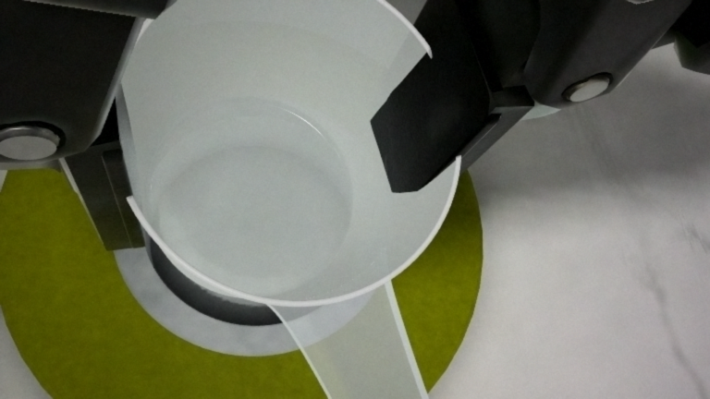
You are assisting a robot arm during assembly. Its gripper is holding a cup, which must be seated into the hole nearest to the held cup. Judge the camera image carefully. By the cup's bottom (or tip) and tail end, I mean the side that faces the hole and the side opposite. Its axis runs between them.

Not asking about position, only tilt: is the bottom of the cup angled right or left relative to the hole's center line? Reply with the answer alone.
left
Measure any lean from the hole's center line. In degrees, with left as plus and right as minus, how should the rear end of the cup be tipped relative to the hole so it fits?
+6°
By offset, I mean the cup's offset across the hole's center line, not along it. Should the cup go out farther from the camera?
No
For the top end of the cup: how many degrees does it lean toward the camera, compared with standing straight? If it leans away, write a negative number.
+11°
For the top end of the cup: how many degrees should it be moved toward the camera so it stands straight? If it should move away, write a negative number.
-11°
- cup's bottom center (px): [254, 195]
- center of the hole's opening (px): [259, 213]
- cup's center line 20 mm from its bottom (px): [268, 174]
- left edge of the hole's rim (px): [143, 200]
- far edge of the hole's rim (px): [270, 117]
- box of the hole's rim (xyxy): [141, 116, 367, 325]
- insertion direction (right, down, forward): [-0.20, 0.37, 0.91]
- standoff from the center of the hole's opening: 6 mm
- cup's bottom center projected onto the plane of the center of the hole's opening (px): [252, 205]
